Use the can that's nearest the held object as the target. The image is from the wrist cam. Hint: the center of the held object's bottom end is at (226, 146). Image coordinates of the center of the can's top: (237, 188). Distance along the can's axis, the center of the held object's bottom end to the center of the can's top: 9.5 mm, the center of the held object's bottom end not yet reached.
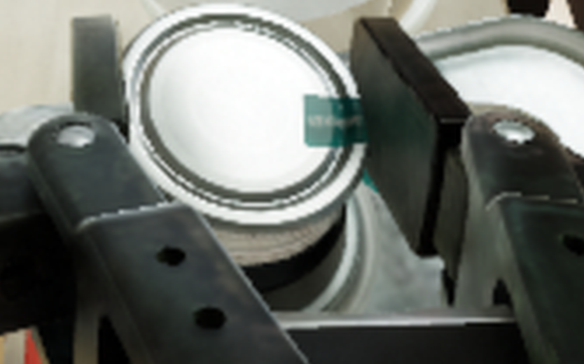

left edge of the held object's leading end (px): (101, 134)
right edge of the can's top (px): (348, 186)
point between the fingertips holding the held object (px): (229, 68)
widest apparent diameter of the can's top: 221 px
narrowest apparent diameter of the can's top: 198 px
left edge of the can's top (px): (128, 190)
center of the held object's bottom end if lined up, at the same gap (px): (236, 159)
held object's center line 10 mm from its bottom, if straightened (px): (225, 113)
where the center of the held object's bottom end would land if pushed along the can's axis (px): (227, 176)

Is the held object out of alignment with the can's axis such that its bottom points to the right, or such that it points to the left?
left

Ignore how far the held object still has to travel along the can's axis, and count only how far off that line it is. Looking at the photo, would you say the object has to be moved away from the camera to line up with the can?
No

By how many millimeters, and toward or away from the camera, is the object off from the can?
2.4 mm away from the camera.

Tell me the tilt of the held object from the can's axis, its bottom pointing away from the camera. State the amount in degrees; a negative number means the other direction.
1
